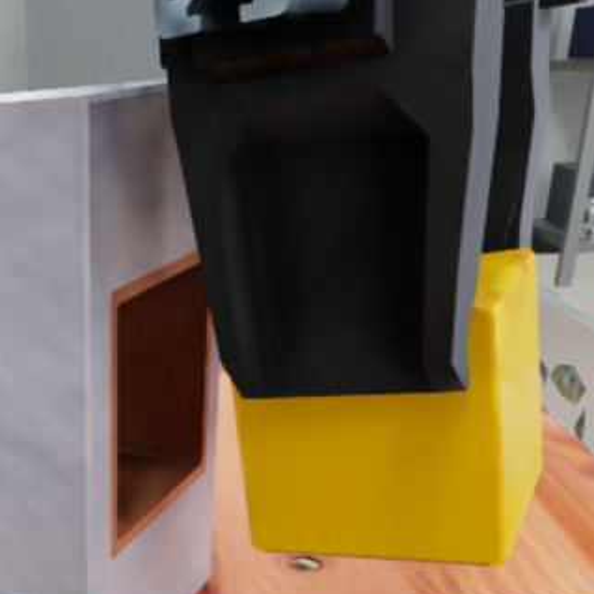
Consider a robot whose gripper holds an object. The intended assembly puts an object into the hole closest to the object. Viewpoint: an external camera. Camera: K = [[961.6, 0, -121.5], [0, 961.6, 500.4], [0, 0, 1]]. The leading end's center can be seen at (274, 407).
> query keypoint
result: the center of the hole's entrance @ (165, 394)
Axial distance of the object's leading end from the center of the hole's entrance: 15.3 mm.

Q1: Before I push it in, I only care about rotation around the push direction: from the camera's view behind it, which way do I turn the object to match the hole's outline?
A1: Clockwise

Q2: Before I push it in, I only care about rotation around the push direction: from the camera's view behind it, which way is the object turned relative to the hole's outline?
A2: Counterclockwise

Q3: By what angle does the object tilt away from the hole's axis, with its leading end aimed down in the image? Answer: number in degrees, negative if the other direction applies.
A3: 9

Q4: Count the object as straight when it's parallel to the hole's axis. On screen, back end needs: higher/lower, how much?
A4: Lower, 9°

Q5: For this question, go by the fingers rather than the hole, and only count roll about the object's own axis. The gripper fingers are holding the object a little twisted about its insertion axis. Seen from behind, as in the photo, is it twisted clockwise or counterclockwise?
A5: Counterclockwise

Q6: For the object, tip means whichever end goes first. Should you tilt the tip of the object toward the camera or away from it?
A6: toward

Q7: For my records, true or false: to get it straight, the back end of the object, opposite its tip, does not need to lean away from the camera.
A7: False

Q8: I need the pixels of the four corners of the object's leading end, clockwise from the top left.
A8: (220, 328), (295, 273), (317, 470), (251, 554)

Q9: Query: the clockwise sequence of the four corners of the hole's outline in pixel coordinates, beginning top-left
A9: (117, 304), (210, 256), (201, 463), (116, 543)

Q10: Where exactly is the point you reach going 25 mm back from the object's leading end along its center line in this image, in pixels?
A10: (491, 398)

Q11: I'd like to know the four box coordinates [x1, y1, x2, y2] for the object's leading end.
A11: [220, 273, 317, 554]

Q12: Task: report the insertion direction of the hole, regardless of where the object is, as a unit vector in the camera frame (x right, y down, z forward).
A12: [-0.79, -0.17, 0.58]

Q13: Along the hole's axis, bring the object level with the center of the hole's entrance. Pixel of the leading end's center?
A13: (164, 395)
